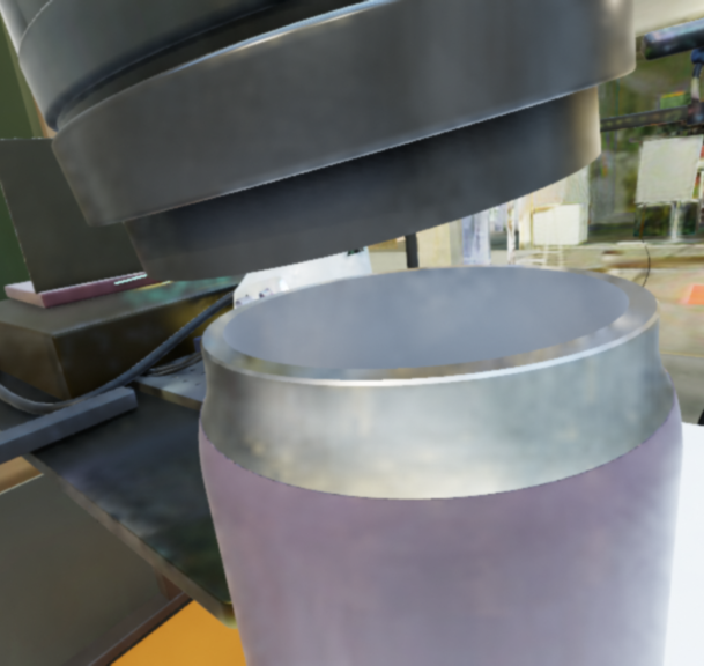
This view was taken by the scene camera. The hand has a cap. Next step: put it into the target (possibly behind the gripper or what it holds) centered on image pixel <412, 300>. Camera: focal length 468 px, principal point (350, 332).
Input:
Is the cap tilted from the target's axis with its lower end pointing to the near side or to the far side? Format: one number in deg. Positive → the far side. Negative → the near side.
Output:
7

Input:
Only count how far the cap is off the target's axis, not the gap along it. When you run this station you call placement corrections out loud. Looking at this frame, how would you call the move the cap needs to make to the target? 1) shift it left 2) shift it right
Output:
2

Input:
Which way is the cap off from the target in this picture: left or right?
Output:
left

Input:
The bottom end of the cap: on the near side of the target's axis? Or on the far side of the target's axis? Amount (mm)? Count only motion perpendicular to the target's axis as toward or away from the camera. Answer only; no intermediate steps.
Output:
7.4 mm to the near side
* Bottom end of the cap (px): (360, 201)
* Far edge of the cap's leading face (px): (362, 182)
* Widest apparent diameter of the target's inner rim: 407 px
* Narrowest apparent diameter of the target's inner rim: 97 px
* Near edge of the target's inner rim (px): (431, 367)
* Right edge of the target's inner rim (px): (608, 281)
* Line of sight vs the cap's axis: 83 degrees
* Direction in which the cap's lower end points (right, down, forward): [0.26, 0.89, 0.37]
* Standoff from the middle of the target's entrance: 19.0 mm
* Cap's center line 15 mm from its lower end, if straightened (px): (349, 101)
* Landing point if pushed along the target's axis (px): (372, 314)
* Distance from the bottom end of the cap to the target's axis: 10.6 mm
